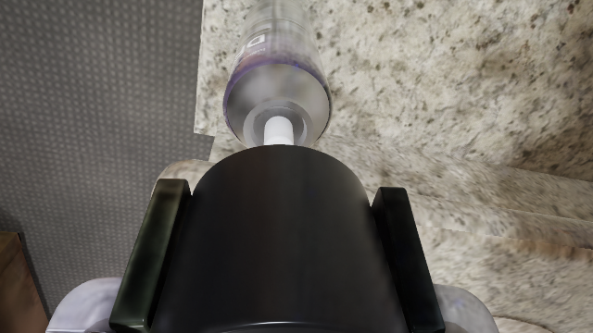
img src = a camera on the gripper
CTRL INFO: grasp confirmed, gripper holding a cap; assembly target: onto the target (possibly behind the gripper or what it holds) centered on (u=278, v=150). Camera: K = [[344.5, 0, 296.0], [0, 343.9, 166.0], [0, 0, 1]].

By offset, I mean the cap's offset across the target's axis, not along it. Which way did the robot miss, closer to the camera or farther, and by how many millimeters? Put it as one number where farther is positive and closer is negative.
-3.8 mm
